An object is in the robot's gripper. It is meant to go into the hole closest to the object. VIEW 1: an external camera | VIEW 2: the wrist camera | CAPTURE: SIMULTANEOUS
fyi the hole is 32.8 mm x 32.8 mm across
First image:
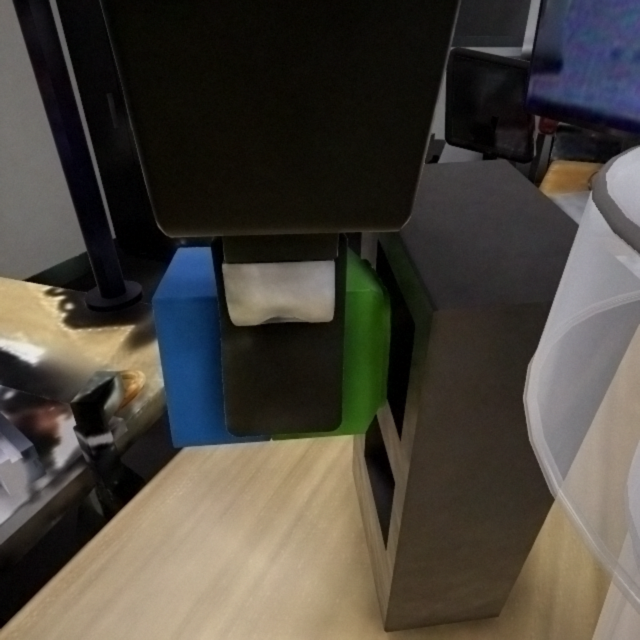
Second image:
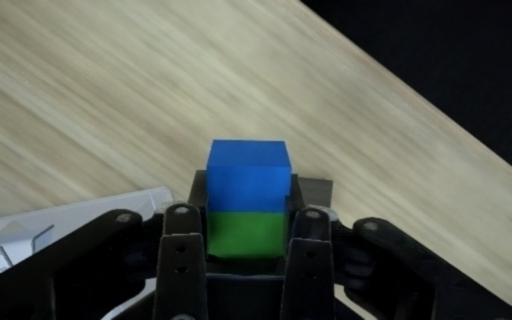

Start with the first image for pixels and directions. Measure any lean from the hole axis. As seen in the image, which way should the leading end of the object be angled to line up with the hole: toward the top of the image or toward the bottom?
top
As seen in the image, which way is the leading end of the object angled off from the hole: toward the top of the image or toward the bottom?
bottom
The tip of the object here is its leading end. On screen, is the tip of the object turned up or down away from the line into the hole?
down
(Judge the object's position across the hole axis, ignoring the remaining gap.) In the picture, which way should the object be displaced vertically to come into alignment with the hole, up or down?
Down
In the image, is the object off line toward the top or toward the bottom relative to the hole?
Toward the top
